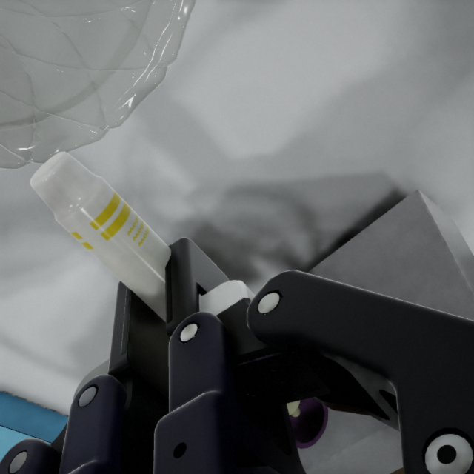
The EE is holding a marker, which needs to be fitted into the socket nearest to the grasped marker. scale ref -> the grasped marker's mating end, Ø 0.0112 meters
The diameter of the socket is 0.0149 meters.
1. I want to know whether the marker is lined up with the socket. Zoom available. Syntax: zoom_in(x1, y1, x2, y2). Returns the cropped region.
zoom_in(240, 360, 350, 470)
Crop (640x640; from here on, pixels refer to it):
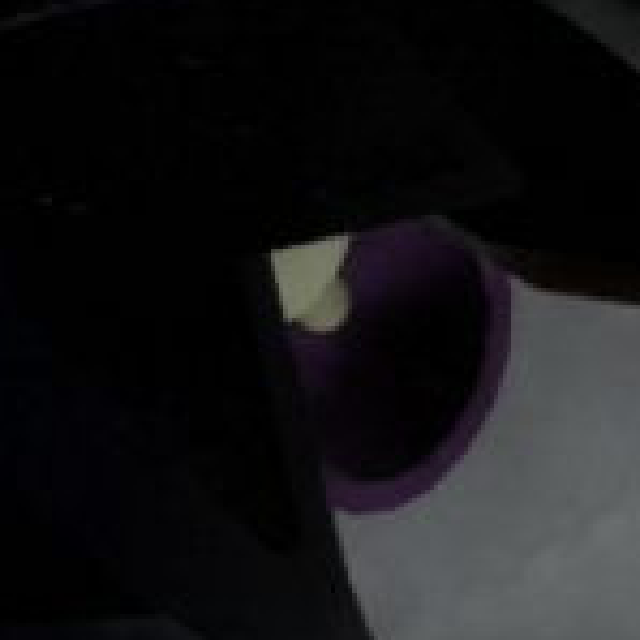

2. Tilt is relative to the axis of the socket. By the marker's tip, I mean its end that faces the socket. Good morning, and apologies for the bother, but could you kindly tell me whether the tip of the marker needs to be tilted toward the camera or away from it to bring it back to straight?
Toward

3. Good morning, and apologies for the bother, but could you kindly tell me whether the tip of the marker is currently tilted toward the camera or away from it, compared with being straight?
Away

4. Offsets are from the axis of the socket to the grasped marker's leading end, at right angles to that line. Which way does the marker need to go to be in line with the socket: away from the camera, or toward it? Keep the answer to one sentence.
It needs to go toward the camera.

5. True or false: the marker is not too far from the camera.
False

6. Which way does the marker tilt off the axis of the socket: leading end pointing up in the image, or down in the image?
Down

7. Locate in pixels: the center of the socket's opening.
(385, 345)

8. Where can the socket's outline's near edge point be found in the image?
(476, 388)

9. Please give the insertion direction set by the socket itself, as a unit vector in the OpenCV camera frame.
[0.73, 0.47, 0.49]

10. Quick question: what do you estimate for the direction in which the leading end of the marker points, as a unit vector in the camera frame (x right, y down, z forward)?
[0.57, 0.66, 0.48]

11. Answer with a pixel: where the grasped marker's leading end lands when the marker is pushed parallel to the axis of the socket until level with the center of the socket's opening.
(352, 323)

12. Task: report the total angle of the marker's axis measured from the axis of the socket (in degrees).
15
